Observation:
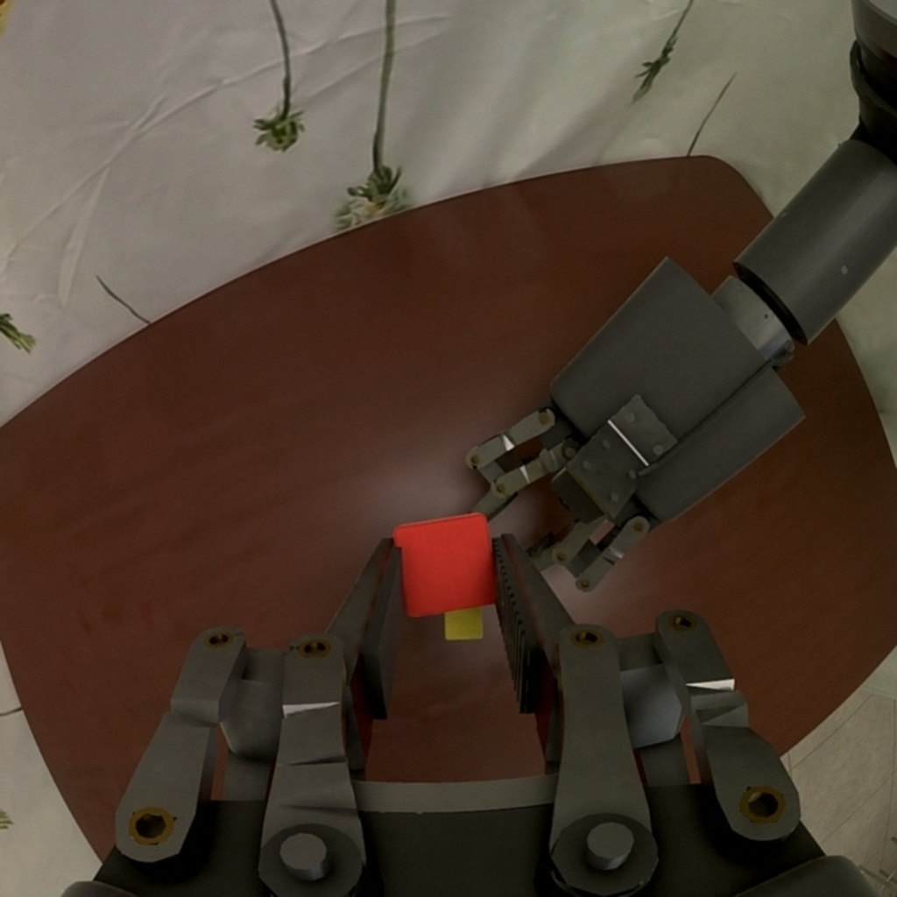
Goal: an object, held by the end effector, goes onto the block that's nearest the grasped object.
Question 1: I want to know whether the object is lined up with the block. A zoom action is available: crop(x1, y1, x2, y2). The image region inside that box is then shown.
crop(280, 430, 520, 670)
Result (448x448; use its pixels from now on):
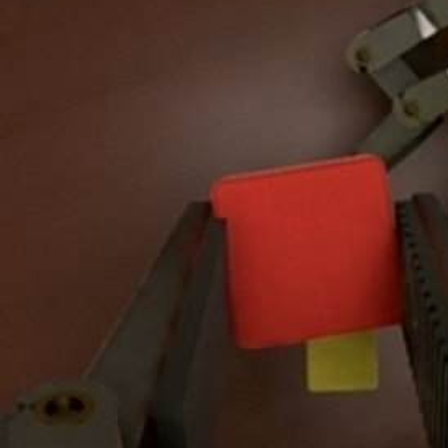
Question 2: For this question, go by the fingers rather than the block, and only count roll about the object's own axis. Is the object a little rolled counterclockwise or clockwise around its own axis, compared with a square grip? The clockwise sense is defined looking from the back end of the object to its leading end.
Counterclockwise
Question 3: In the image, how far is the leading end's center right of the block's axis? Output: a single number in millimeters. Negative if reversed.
-6
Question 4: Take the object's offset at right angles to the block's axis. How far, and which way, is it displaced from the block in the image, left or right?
6 mm left
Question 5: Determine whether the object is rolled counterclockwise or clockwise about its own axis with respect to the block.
Counterclockwise
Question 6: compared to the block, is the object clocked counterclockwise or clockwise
counterclockwise
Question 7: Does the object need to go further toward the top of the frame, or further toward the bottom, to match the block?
Further toward the bottom
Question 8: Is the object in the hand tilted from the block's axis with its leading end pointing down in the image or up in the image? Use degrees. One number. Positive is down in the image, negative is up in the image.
-3
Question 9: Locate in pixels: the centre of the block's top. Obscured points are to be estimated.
(340, 320)
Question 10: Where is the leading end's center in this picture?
(310, 244)
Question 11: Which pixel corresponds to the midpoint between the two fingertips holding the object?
(314, 257)
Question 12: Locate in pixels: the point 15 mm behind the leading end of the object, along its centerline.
(309, 255)
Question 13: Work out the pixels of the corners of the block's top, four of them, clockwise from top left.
(302, 249), (374, 246), (378, 390), (307, 392)
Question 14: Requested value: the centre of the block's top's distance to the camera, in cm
15.8 cm
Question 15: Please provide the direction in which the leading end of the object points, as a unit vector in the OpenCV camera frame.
[0.00, 0.13, 0.99]
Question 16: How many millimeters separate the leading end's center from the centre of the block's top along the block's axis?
Hard to tell when looking along the axis: probably 0 to 8 mm. A look from the side would help.
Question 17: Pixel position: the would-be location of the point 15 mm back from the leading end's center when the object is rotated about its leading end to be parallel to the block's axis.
(308, 249)
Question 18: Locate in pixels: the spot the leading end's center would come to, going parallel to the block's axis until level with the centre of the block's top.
(310, 243)
